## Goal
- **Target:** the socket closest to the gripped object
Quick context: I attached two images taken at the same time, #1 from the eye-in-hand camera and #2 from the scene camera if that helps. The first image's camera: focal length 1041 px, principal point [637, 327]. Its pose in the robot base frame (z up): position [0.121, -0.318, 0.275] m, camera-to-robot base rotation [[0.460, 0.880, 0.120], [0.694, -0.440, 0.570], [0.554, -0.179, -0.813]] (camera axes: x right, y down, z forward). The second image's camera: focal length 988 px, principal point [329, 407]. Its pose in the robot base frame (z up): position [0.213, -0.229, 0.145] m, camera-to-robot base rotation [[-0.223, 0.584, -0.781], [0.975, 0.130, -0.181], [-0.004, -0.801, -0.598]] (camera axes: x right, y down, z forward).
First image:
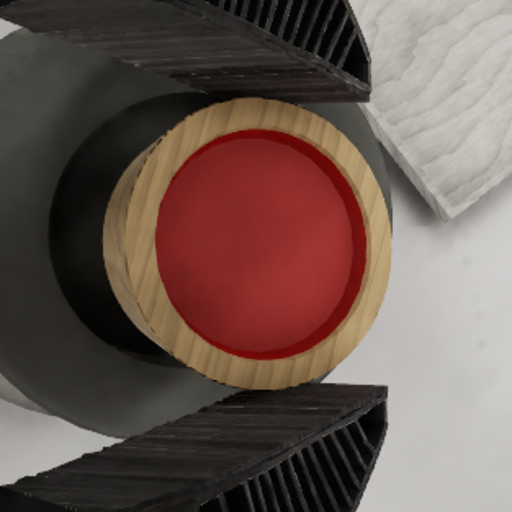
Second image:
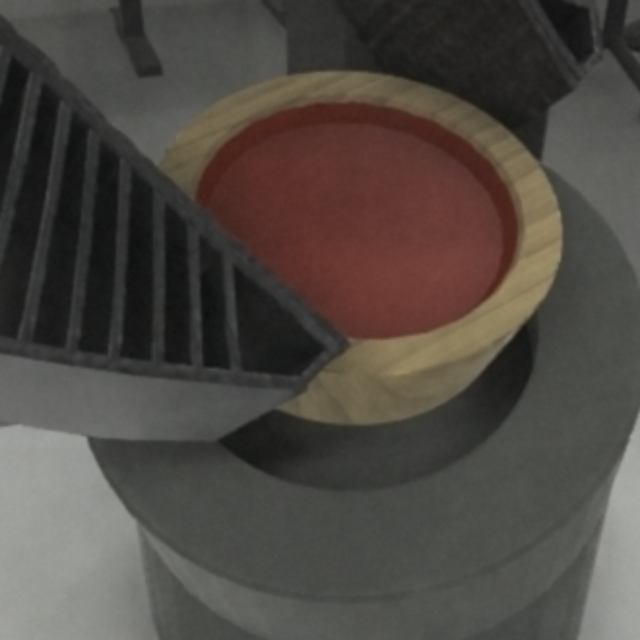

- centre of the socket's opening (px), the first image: [202, 233]
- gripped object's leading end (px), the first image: [223, 246]
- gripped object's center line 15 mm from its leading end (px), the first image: [266, 245]
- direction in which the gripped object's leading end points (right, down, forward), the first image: [-0.77, -0.05, 0.64]
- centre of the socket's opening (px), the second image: [354, 324]
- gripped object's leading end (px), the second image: [346, 292]
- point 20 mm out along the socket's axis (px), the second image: [342, 240]
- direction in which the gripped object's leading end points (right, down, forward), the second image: [-0.07, 0.55, 0.84]
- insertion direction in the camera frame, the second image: [0.10, 0.48, 0.87]
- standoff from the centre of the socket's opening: 10 mm
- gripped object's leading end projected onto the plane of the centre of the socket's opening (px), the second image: [351, 329]
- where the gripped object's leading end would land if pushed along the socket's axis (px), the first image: [202, 238]

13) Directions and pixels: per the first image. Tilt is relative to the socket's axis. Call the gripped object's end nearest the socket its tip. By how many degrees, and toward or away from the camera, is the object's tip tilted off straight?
2 degrees, toward the camera.

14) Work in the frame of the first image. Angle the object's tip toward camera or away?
away

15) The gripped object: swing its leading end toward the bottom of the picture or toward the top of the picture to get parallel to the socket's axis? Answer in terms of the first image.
up

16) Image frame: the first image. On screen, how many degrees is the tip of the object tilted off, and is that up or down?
11°, down

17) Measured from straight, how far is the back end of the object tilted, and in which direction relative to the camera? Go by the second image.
3°, away from the camera

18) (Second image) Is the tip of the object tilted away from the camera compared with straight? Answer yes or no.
no

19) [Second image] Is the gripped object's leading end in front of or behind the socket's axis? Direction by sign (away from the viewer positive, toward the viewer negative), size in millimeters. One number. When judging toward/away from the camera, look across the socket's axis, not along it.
-1

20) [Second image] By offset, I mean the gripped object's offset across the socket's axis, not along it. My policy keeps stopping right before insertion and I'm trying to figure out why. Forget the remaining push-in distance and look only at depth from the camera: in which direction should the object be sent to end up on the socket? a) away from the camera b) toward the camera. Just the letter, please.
a
